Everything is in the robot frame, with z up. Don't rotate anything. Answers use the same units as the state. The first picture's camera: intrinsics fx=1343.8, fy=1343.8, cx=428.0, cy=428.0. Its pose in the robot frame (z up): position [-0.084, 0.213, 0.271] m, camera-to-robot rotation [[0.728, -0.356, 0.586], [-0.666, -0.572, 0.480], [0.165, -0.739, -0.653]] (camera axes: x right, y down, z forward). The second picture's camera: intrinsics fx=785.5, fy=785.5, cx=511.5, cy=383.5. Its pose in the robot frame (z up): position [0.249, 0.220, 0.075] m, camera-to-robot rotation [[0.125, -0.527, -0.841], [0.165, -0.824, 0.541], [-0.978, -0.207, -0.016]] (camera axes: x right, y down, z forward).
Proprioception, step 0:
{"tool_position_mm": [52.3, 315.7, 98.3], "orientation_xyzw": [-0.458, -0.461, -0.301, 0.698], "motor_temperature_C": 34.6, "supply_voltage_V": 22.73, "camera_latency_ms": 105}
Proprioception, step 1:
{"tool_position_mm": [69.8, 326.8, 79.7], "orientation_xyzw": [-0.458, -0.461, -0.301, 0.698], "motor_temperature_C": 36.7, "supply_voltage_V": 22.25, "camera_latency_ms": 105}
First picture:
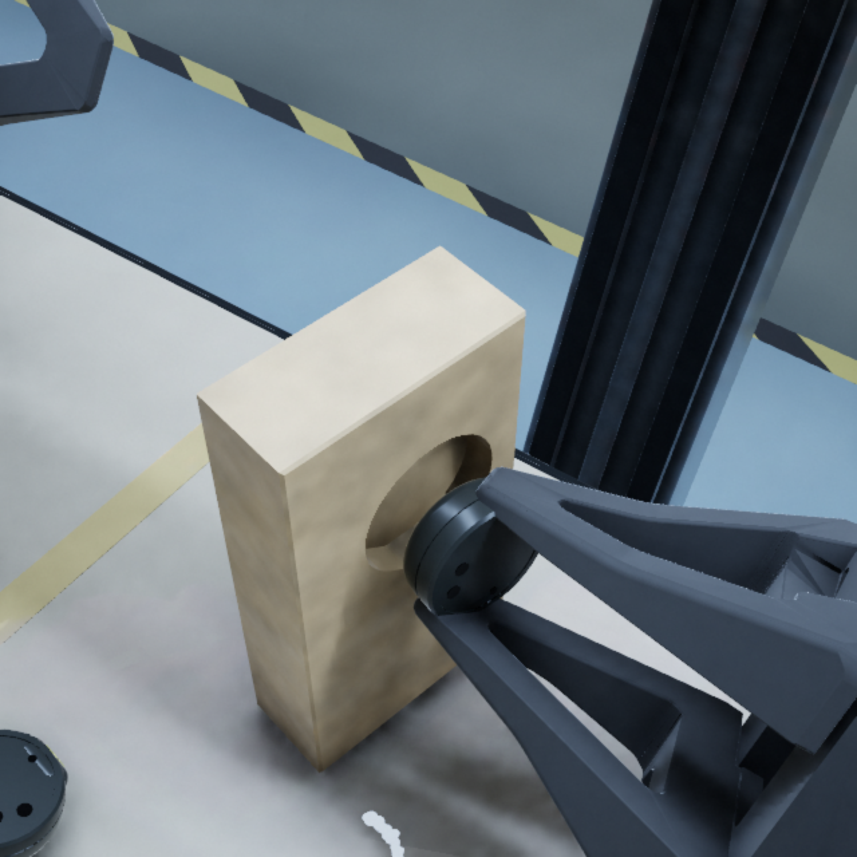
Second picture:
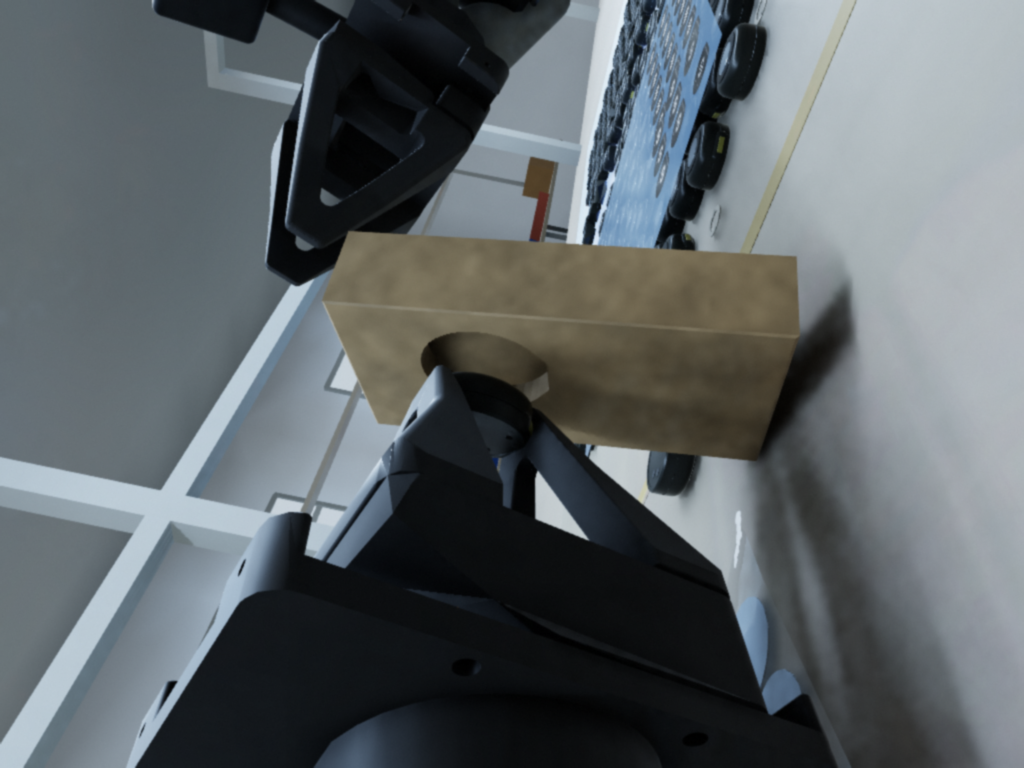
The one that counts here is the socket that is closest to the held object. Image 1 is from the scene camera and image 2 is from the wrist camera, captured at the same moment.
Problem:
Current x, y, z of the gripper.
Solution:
[69.8, 326.8, 79.7]

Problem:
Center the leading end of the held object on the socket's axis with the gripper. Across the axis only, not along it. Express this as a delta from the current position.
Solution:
[-0.2, 0.0, 0.4]

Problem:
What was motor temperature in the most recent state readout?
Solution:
36.7 C
